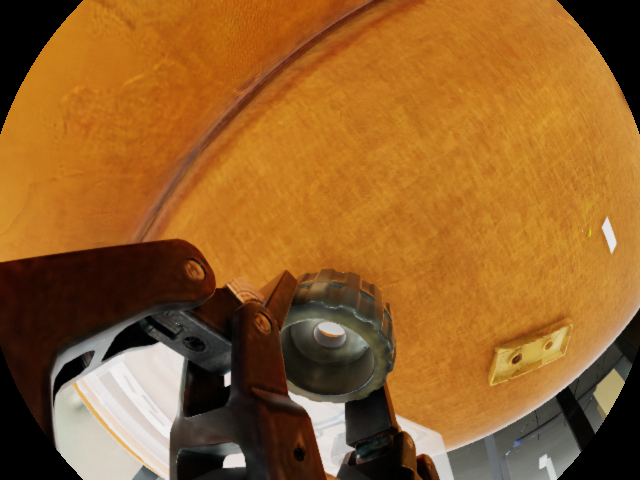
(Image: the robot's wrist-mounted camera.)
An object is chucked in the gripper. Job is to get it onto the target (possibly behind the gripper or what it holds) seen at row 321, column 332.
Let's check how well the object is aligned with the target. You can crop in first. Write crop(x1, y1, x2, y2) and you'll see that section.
crop(240, 230, 420, 410)
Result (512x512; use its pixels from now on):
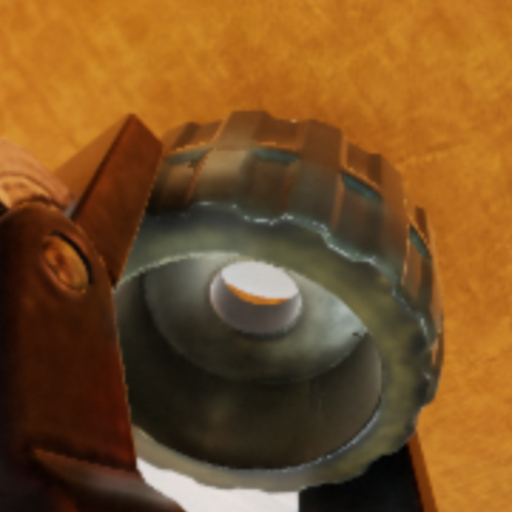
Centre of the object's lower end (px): (263, 267)
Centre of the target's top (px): (263, 258)
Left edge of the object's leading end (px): (102, 218)
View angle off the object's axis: 34°
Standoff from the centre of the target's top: 2.3 mm
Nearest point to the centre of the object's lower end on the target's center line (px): (261, 265)
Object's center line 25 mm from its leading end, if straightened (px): (234, 363)
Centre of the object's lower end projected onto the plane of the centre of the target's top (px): (265, 260)
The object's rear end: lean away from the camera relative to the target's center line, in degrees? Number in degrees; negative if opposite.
-3
